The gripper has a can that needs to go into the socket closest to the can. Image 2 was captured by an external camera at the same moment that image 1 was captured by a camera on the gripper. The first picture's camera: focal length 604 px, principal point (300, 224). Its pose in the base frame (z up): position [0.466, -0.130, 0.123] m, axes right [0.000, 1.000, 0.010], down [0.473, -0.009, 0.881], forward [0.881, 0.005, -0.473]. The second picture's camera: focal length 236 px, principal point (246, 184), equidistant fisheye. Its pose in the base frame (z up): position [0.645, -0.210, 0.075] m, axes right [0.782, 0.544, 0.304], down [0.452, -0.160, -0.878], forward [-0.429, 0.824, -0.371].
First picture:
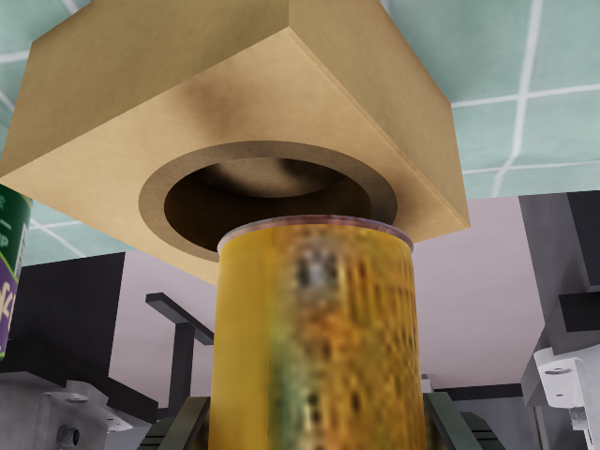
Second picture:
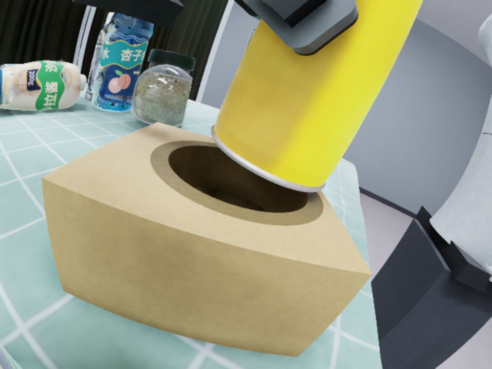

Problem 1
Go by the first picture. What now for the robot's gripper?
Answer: Tilt the can's back end 8° nearer to the camera, pivoting on its leading end. Shift the can 11.9 mm to the left and 3.1 mm nearer to the camera. Then push it straight in.
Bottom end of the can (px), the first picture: (315, 248)
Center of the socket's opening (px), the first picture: (269, 216)
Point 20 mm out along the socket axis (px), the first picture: (267, 287)
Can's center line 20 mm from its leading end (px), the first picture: (315, 325)
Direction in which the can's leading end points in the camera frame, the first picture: [0.00, -0.94, 0.34]
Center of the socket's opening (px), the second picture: (240, 172)
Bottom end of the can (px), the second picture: (269, 154)
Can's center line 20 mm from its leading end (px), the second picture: (292, 110)
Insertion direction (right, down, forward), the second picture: [-0.30, 0.88, 0.37]
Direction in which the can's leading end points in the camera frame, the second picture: [-0.41, 0.80, 0.44]
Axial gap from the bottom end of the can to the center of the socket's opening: 7.8 mm
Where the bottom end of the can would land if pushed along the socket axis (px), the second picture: (262, 172)
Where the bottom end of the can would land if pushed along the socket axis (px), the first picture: (314, 221)

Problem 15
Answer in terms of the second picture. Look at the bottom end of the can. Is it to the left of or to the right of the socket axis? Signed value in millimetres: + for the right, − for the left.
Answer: 8.3

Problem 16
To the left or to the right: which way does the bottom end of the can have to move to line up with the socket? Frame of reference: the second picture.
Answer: Left

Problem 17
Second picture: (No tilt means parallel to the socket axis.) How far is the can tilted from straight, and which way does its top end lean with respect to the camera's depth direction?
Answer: 4 degrees, top end toward the camera

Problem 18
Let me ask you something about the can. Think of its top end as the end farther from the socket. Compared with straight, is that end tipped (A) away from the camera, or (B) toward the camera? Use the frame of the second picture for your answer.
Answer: B
